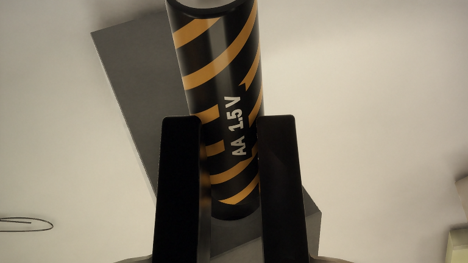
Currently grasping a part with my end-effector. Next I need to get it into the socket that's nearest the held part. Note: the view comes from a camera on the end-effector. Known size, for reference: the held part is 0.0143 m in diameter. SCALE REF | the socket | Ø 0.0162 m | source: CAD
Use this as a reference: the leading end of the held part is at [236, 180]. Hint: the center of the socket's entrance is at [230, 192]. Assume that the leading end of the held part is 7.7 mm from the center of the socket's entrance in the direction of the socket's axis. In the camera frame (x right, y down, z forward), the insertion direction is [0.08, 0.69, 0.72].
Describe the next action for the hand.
Shift the part 0.18 cm to the left and 0.27 cm away from the viewer. Then push it straight in.
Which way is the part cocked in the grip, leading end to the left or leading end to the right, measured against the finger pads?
right
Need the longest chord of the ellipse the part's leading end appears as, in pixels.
63 px
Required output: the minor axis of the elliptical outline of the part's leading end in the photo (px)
50 px
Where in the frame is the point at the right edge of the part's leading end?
[268, 175]
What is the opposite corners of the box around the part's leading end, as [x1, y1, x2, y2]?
[205, 156, 268, 206]
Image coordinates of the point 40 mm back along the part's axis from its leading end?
[216, 34]
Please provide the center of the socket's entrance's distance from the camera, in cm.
11.7 cm
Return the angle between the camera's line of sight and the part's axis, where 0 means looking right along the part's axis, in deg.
38 deg
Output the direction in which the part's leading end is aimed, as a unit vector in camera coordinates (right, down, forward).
[0.09, 0.68, 0.73]
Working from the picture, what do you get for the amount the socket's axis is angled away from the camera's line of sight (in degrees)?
37 deg
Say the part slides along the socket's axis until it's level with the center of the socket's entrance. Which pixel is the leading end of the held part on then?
[239, 200]
